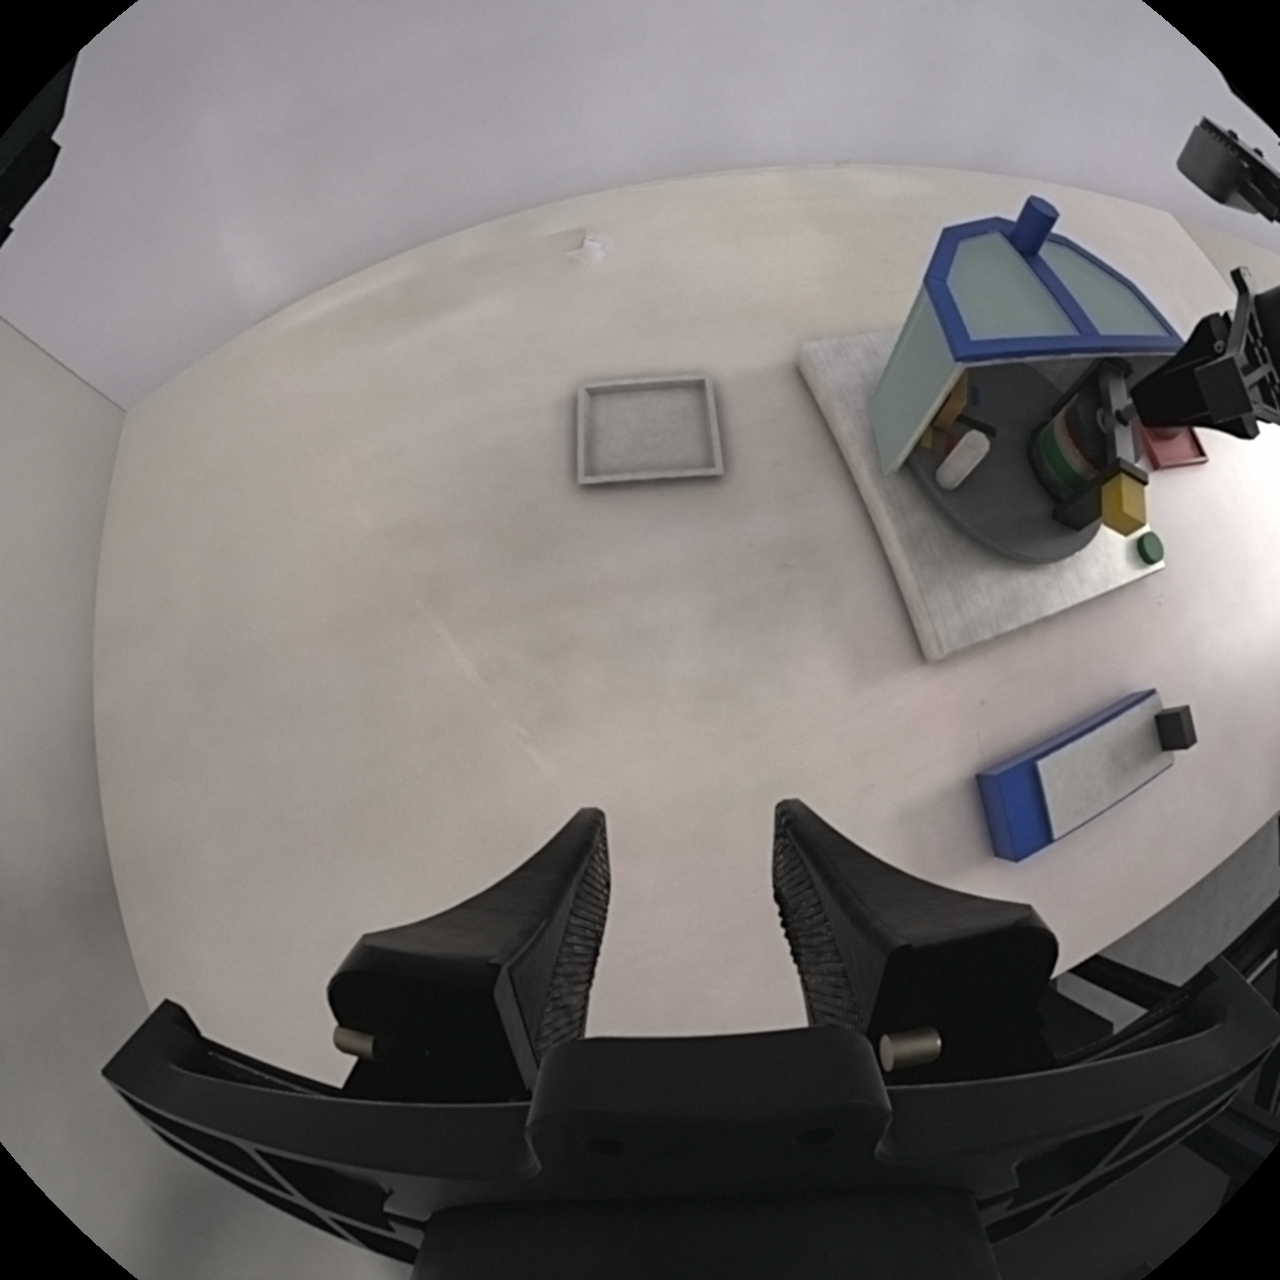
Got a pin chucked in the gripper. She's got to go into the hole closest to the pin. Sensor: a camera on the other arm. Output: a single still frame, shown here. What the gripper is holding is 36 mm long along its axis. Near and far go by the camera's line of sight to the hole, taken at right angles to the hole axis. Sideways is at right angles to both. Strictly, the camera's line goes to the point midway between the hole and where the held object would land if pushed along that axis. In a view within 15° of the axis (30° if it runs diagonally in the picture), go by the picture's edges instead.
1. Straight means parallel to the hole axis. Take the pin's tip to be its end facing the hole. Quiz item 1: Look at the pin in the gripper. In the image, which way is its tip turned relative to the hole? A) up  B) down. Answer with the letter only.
A
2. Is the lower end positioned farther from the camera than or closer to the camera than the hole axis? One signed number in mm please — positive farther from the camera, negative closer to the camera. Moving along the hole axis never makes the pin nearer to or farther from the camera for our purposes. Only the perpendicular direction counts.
0.0
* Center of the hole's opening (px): [1121, 417]
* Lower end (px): [1124, 416]
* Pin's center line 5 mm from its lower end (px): [1130, 412]
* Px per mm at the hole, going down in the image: 1.8
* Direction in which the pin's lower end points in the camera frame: [-0.03, 0.11, 0.99]
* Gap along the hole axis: 2.3 mm
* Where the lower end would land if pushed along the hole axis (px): [1122, 418]
